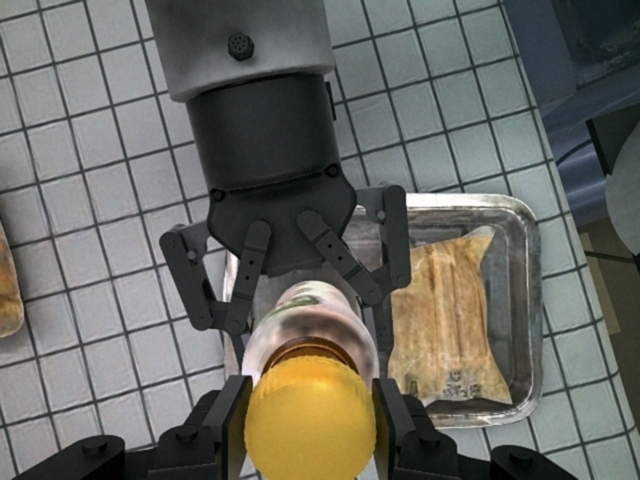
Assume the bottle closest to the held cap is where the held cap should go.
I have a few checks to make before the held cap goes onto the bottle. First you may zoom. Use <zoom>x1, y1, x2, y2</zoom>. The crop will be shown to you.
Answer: <zoom>190, 260, 410, 480</zoom>
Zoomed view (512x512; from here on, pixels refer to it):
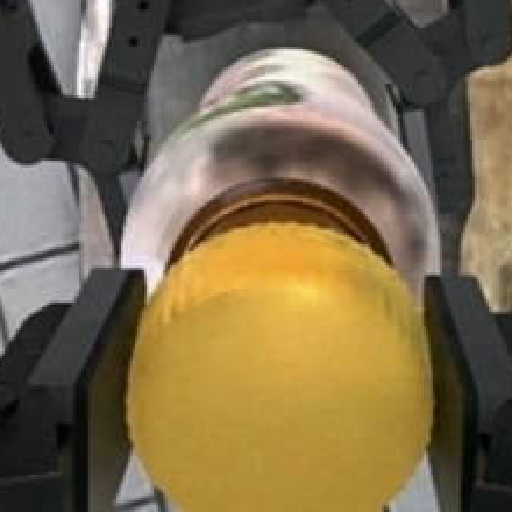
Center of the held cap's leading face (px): x=281, y=354
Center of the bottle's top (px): x=278, y=325
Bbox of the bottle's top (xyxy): [170, 216, 385, 434]
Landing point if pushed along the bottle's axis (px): x=283, y=304
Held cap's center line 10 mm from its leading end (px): x=280, y=401
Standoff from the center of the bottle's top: 23 mm
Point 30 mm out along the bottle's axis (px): x=275, y=396
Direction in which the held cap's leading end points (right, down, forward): [0.00, -0.24, 0.97]

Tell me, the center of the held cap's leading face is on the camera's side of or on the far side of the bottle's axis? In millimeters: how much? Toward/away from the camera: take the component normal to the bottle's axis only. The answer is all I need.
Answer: 3 mm to the camera's side

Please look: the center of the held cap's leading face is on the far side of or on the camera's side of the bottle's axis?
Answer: Camera's side

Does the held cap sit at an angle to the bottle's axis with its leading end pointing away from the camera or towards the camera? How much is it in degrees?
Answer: 16 deg towards

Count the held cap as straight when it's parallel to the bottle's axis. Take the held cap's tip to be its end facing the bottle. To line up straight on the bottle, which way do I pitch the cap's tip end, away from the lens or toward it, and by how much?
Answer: Away from the lens, 16°
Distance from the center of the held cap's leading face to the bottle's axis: 3 mm
